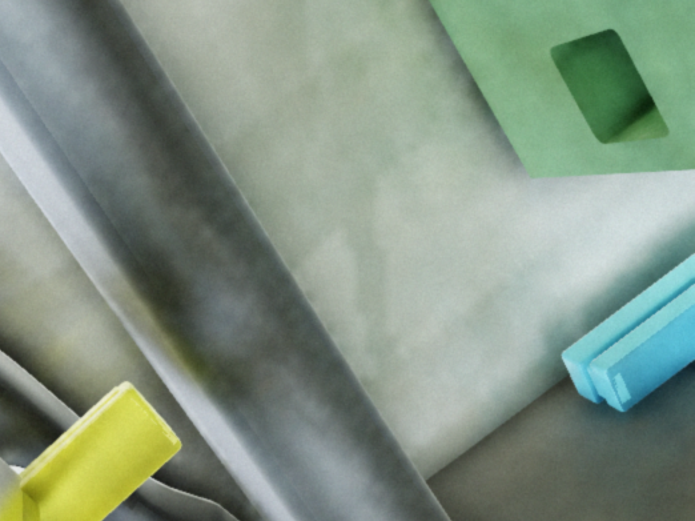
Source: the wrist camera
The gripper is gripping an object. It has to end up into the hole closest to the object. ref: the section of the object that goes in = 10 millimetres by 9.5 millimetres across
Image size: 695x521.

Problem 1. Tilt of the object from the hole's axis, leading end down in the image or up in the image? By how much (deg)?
7 degrees up
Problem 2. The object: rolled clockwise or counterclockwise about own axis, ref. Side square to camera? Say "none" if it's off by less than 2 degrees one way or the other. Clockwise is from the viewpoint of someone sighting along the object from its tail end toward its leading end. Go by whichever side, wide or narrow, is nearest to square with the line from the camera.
Clockwise
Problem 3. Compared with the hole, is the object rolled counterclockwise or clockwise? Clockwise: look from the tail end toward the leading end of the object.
Counterclockwise
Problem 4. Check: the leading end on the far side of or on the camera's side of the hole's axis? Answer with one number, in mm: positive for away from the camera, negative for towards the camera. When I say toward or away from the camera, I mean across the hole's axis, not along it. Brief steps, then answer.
Leading end at [154, 410], hole at [606, 90]
Gap along the axis ≈ 67.4 mm
Pushed straight in, it lands at [607, 90]
Its miss has a component of 1.6 px towards the camera
Scale that way ≈ 4.54 px/mm
Offset = 1.6 / 4.54 = 0.4 mm
So: -0.4
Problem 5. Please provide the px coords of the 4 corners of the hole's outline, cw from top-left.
[546, 48], [614, 27], [672, 136], [599, 144]
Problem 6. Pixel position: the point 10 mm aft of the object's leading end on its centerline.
[92, 466]
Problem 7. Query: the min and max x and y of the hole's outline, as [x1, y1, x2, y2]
[546, 27, 672, 144]
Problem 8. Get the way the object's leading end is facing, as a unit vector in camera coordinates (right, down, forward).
[0.74, -0.67, 0.04]
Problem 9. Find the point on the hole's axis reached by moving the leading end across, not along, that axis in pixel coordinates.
[154, 409]
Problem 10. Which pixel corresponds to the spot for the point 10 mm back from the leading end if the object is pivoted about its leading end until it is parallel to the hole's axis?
[86, 458]
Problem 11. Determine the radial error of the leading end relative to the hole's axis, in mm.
0.3
